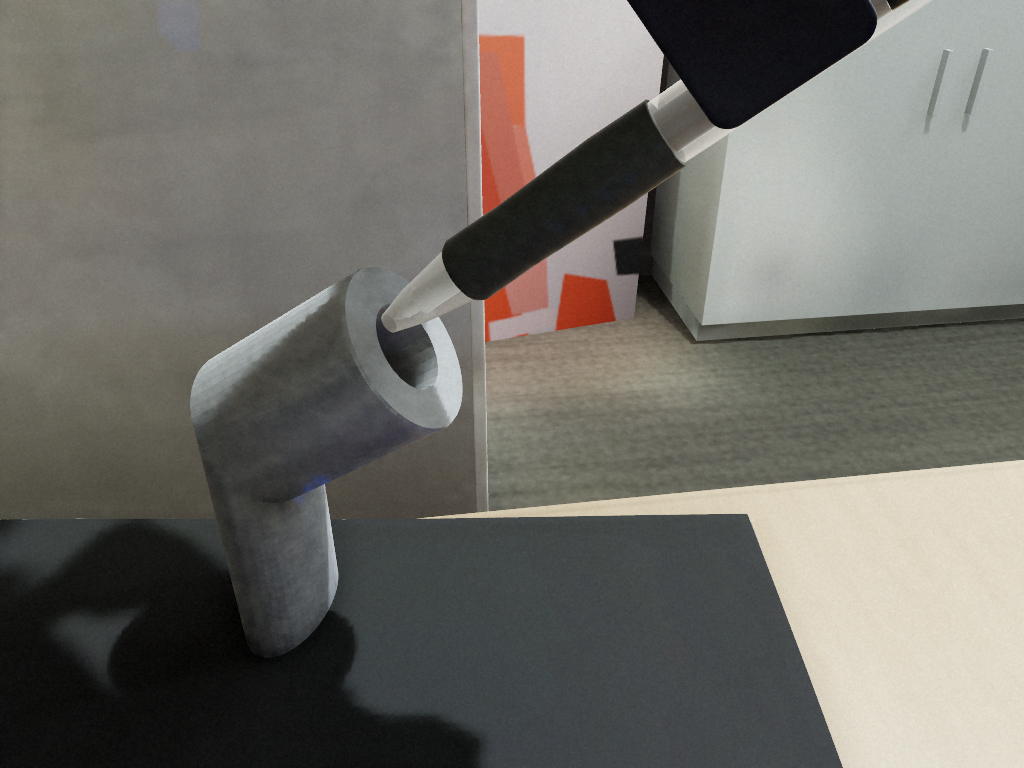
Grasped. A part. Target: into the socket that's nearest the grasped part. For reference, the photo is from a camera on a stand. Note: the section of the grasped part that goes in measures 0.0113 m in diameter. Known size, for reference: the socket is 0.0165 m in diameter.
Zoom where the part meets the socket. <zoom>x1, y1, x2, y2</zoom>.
<zoom>210, 140, 620, 550</zoom>
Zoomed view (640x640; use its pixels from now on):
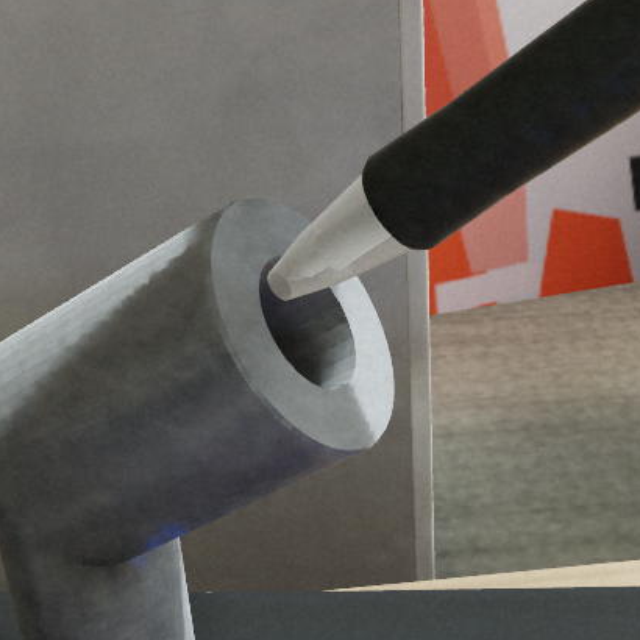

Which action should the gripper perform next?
Tilt the part's tail end 5 degrees toward the bottom of the picture, pivoting on its leading end. Move the part 5 mm toward the bottom of the picture and 5 mm further from the camera. Then push it straight in.
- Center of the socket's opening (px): (309, 322)
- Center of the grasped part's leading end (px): (279, 286)
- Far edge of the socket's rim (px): (340, 303)
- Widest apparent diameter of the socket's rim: 148 px
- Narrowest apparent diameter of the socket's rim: 76 px
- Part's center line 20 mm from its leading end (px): (417, 191)
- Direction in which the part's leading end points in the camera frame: [-0.77, 0.45, 0.45]
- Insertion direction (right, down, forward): [-0.81, 0.39, 0.43]
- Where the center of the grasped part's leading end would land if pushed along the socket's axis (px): (266, 293)
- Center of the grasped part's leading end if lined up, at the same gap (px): (322, 315)
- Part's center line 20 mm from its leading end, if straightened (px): (426, 204)
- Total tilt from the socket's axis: 5 degrees
